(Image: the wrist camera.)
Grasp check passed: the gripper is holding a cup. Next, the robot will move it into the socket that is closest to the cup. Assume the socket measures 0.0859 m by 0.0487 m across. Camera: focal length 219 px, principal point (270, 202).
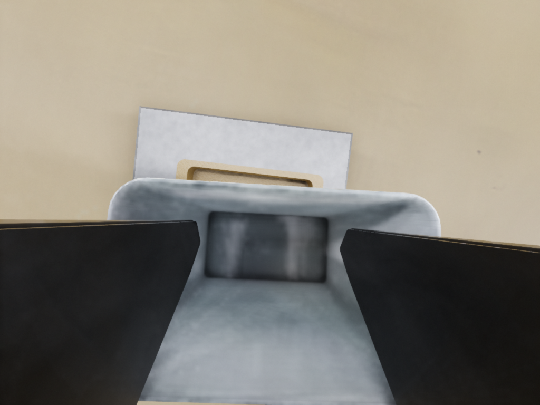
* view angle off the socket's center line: 5°
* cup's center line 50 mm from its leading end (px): (269, 260)
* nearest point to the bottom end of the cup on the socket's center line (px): (247, 208)
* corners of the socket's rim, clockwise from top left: (188, 165), (313, 180), (305, 249), (180, 237)
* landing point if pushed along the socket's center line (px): (267, 245)
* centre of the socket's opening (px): (247, 208)
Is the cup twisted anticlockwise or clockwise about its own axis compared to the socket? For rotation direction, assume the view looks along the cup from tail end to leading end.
anticlockwise
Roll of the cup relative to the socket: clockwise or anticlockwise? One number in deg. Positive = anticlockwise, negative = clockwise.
+3
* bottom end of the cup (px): (267, 246)
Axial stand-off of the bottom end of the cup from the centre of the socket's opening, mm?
Can't tell exactly from nearly end-on: about 0 to 7 mm. A look from the side would help.
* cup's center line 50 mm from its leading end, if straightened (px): (270, 272)
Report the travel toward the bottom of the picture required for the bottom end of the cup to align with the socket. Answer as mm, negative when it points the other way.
-25.9
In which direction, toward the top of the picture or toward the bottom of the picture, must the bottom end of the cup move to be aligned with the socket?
up
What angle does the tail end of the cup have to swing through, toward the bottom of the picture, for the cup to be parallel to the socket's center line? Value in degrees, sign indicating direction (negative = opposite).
+6
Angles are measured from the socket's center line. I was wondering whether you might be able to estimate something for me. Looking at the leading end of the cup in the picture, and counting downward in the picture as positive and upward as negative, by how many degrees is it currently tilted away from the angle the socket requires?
+6°
